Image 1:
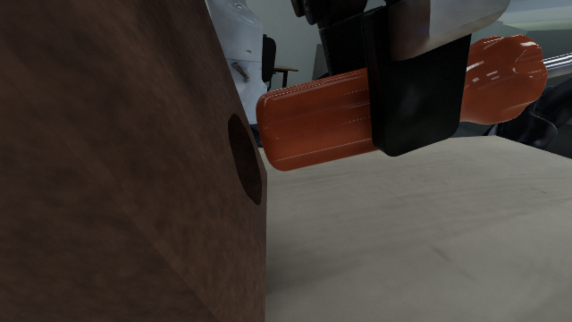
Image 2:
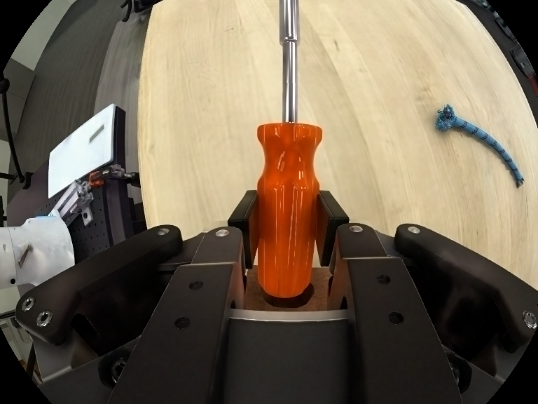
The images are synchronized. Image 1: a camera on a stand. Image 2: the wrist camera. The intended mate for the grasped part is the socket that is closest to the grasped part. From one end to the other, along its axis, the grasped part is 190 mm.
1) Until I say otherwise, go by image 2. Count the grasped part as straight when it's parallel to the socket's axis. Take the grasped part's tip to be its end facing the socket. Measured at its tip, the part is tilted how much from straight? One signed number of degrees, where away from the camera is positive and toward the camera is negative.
-2°
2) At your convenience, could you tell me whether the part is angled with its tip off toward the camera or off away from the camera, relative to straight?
Toward
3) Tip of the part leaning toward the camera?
Yes
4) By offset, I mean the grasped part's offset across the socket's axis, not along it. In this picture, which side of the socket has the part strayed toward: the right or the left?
It has strayed toward the left.
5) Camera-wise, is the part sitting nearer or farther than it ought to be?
nearer
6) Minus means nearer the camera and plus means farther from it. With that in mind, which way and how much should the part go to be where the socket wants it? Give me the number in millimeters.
+6 mm
